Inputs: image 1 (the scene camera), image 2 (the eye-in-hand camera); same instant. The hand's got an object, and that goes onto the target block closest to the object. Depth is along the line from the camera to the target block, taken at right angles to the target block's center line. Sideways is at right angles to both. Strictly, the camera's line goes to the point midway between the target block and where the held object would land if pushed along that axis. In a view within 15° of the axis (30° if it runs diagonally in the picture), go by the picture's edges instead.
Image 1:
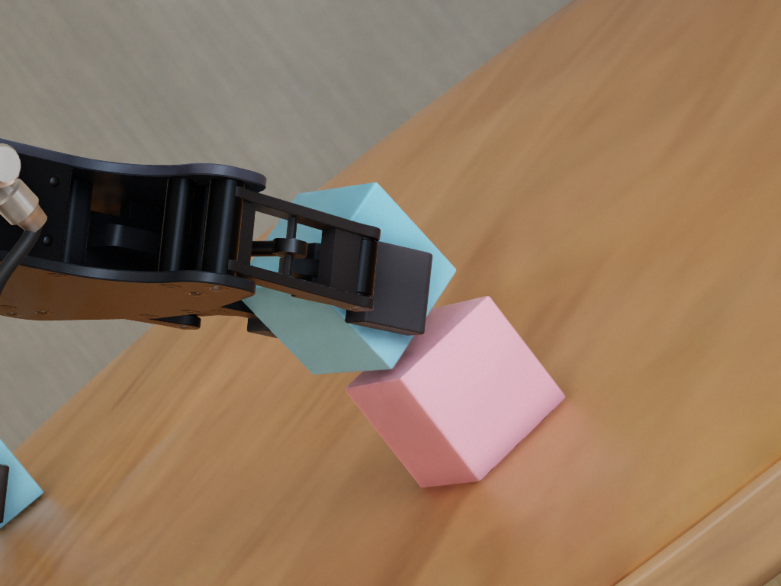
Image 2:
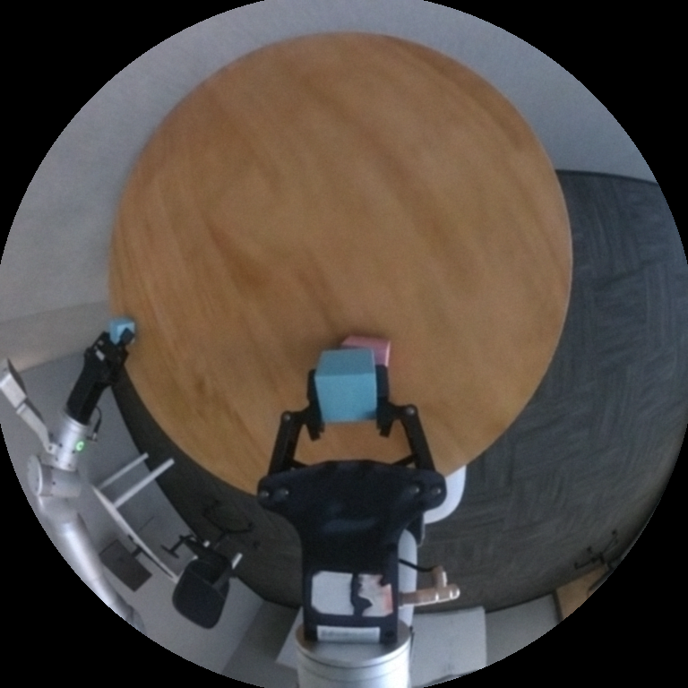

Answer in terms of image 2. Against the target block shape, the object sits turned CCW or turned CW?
CCW

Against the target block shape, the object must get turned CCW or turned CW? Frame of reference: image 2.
CW

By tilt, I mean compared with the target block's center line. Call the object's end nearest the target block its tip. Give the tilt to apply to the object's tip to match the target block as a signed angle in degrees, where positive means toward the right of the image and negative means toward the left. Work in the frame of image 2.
+14.1°

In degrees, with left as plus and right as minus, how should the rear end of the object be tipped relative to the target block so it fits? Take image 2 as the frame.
+14.1°

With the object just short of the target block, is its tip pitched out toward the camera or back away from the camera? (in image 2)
Out toward the camera

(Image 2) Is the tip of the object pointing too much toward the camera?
Yes

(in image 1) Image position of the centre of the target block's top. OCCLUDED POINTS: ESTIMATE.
(415, 342)

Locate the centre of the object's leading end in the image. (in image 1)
(385, 323)

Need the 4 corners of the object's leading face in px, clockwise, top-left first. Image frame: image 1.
(377, 278), (458, 270), (393, 370), (312, 376)

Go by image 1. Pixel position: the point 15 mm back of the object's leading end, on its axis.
(344, 279)

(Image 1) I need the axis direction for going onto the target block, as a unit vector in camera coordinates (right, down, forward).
[0.60, 0.78, 0.20]

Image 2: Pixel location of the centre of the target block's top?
(361, 369)

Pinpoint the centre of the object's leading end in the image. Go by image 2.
(349, 371)

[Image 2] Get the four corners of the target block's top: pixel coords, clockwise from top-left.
(340, 343), (387, 349), (382, 393), (337, 387)

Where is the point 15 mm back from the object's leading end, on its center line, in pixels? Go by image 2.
(348, 384)

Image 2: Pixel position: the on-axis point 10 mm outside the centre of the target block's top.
(359, 374)

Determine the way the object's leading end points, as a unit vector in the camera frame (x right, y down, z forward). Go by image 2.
[0.05, -0.40, 0.91]

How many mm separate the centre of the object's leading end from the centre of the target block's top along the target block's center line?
6 mm

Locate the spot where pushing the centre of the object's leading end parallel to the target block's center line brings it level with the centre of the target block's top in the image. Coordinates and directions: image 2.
(351, 367)

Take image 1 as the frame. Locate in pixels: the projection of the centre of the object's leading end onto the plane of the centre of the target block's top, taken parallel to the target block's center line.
(401, 345)
